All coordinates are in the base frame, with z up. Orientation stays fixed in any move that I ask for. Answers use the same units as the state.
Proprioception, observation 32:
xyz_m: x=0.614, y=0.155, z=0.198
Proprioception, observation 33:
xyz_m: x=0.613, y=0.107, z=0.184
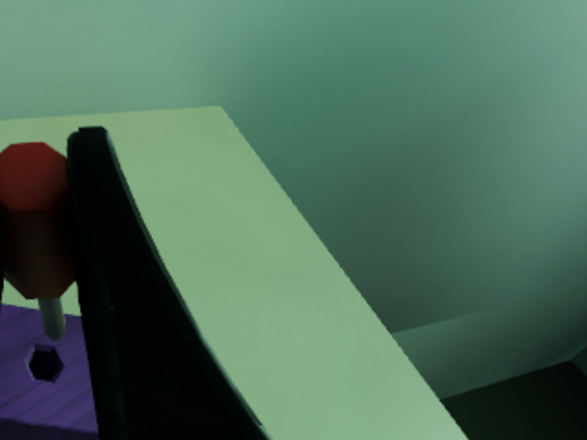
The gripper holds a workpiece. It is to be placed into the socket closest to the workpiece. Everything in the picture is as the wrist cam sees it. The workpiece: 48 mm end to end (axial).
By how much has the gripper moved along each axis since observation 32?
x=-0.001, y=-0.048, z=-0.014
